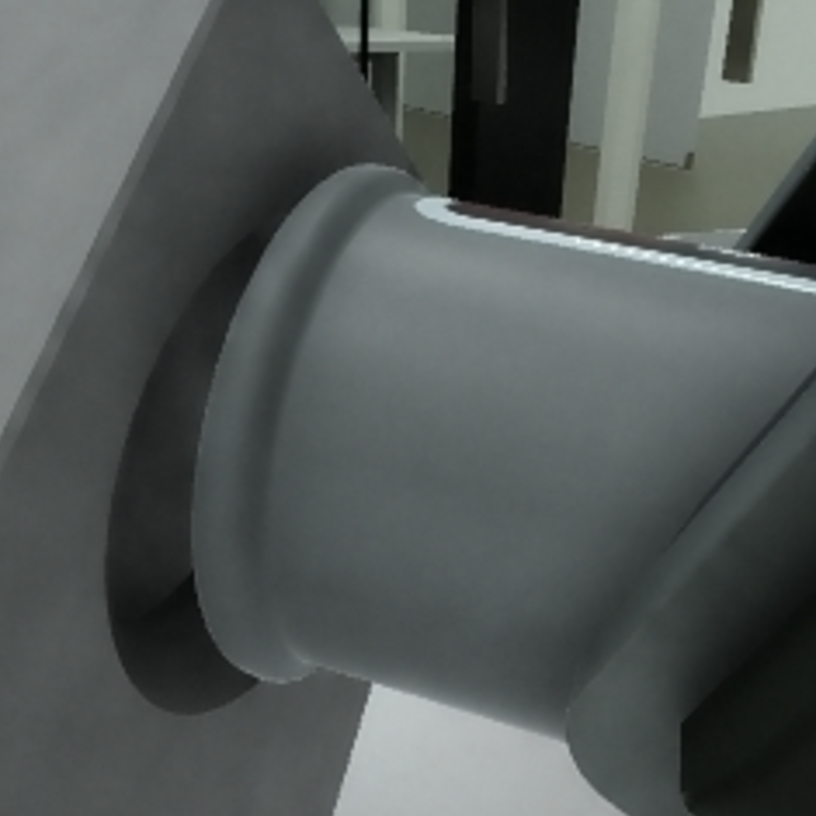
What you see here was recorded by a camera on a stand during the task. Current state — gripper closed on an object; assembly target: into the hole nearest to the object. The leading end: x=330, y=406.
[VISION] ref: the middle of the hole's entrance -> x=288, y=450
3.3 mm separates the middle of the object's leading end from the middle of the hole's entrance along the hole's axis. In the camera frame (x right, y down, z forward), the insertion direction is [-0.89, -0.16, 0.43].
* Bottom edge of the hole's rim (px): x=210, y=711
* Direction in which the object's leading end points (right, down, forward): [-0.91, -0.16, 0.38]
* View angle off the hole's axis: 62 degrees
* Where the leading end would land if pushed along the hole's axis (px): x=299, y=398
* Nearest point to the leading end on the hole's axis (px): x=319, y=460
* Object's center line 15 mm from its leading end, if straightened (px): x=484, y=449

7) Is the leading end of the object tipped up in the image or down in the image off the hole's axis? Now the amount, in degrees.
1 degree down

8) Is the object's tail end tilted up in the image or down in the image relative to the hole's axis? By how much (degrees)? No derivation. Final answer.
1 degree up

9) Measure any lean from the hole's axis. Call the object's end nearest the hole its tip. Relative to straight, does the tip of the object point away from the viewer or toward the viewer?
toward
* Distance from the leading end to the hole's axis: 4.9 mm
